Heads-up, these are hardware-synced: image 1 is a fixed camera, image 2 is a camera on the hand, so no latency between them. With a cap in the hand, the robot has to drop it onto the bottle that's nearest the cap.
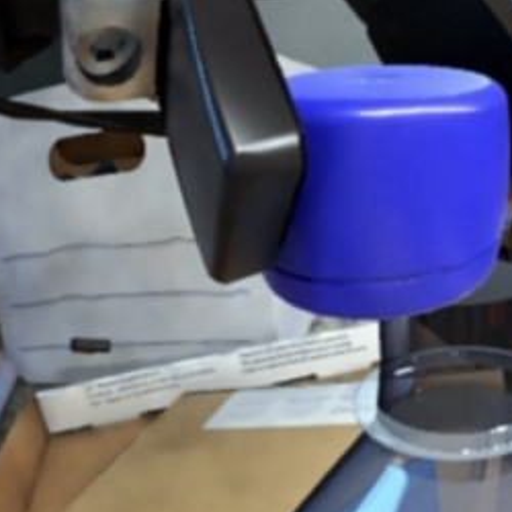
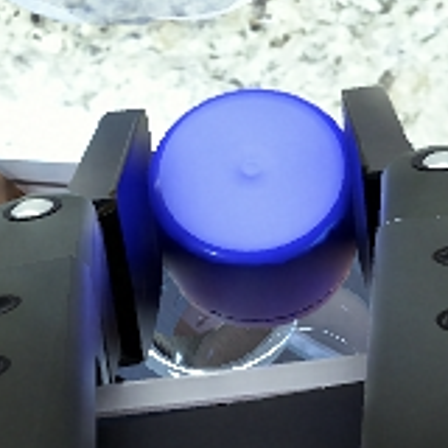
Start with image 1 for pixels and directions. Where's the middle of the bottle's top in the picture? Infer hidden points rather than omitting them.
(458, 277)
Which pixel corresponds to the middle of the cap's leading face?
(379, 258)
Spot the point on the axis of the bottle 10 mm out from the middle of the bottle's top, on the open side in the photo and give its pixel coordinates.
(457, 207)
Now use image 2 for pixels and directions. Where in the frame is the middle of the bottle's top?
(187, 264)
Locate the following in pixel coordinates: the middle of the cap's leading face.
(261, 241)
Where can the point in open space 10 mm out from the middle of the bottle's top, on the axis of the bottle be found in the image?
(172, 247)
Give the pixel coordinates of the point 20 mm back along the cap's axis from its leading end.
(252, 174)
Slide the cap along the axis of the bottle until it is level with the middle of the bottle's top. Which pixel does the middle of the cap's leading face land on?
(266, 250)
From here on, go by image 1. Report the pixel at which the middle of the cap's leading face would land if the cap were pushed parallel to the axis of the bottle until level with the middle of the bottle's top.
(381, 298)
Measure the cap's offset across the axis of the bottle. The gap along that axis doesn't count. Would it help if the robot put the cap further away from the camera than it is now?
Yes
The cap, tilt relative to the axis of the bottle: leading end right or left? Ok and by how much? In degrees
Left, 1.1°
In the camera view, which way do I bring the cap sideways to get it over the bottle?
To the right
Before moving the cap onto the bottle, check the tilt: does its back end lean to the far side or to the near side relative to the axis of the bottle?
Near side
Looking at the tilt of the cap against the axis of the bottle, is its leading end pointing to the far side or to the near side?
Far side
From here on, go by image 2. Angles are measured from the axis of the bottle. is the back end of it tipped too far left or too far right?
right
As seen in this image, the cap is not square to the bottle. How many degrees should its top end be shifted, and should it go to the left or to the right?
4.7 degrees, to the left
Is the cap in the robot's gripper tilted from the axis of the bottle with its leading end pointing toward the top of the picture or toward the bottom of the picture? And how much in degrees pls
Down, 11.2°
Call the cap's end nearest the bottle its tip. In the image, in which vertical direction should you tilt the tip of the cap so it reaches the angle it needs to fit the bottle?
Up
